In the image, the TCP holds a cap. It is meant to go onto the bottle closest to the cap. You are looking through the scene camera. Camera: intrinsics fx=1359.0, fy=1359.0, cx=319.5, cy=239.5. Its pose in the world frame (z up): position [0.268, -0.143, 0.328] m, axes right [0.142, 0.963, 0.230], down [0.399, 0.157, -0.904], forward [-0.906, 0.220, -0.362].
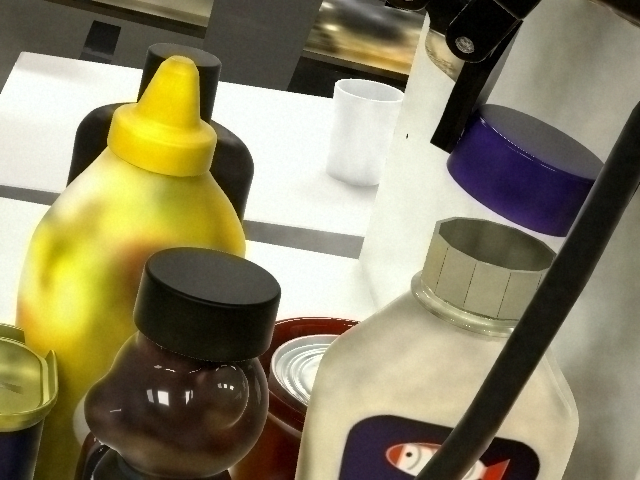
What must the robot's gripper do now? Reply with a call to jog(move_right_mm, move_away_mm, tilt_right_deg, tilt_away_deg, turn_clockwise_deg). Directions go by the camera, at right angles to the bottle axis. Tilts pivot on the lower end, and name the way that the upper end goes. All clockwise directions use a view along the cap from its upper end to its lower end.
jog(-0.6, 4.4, -11, -1, 0)

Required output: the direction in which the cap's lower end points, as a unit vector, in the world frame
[-0.06, -0.19, -0.98]

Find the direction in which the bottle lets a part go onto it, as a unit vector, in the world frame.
[0.00, 0.00, -1.00]

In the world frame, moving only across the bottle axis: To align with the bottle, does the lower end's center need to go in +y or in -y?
+y

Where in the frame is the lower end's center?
(513, 197)

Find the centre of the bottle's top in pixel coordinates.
(496, 243)

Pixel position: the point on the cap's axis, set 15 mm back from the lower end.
(540, 149)

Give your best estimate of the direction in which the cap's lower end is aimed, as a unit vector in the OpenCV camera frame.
[-0.42, 0.83, 0.37]

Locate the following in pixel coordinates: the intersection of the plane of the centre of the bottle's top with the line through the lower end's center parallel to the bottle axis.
(497, 249)

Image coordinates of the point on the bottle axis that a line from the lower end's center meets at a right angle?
(512, 192)

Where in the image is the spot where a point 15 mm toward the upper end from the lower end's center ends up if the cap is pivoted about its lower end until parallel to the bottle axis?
(529, 145)
